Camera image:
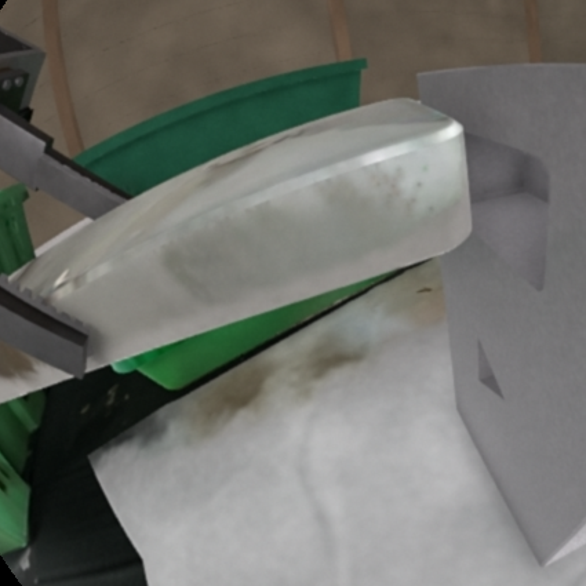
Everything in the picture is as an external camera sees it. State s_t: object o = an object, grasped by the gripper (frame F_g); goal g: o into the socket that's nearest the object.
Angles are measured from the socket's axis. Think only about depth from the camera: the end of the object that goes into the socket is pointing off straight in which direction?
Toward the camera
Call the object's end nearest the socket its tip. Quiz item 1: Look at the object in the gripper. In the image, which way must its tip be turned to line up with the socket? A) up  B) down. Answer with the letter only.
B
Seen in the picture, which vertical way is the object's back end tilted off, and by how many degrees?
Down, 2°
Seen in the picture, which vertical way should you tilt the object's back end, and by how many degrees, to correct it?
Up, 2°
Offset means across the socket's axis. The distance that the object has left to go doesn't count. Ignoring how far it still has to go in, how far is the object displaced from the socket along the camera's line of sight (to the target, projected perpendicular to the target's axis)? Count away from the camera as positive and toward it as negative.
+9.1 mm
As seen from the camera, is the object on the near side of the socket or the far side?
far
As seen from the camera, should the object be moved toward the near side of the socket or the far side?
near
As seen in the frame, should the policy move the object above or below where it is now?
Below
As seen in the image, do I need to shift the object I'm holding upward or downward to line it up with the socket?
downward
